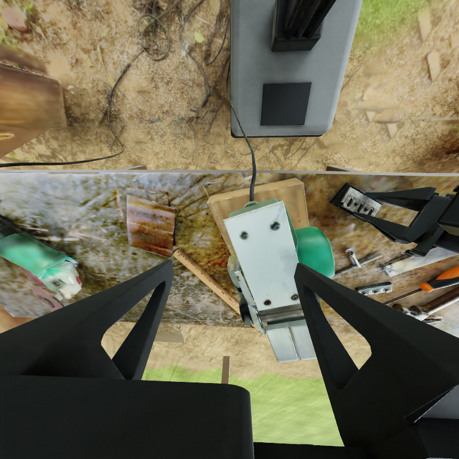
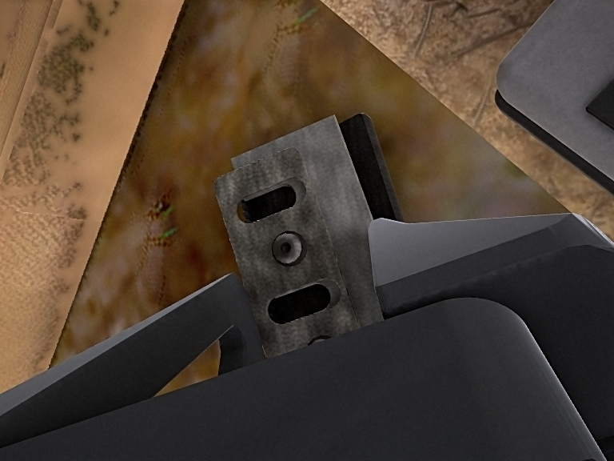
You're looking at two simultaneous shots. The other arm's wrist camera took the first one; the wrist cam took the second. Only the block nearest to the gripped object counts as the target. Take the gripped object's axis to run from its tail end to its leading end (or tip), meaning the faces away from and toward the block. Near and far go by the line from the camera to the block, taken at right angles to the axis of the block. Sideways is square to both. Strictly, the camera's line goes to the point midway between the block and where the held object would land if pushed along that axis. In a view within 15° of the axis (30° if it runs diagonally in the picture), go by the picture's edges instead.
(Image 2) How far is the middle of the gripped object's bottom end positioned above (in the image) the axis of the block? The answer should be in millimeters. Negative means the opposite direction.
0
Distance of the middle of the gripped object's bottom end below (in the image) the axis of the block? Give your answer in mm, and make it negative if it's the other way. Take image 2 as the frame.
0
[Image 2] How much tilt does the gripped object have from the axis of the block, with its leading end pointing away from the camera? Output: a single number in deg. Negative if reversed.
+16.6
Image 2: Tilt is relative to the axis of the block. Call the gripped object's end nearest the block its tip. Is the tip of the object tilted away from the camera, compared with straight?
Yes
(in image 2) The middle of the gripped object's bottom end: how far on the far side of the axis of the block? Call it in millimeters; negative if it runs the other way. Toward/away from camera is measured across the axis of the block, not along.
0
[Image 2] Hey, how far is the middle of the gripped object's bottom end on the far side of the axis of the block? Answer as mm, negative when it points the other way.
0
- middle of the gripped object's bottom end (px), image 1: (360, 204)
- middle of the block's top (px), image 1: (356, 203)
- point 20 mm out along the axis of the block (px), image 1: (364, 207)
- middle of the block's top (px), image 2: (338, 296)
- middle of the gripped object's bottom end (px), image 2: (324, 295)
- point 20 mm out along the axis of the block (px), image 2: (297, 296)
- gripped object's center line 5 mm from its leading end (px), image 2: (319, 295)
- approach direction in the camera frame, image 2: [0.51, 0.10, 0.85]
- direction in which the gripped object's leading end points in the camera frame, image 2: [0.25, 0.12, 0.96]
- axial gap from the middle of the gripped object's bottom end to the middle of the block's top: 8 mm
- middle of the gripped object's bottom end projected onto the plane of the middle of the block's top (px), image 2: (340, 295)
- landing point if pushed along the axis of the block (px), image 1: (357, 203)
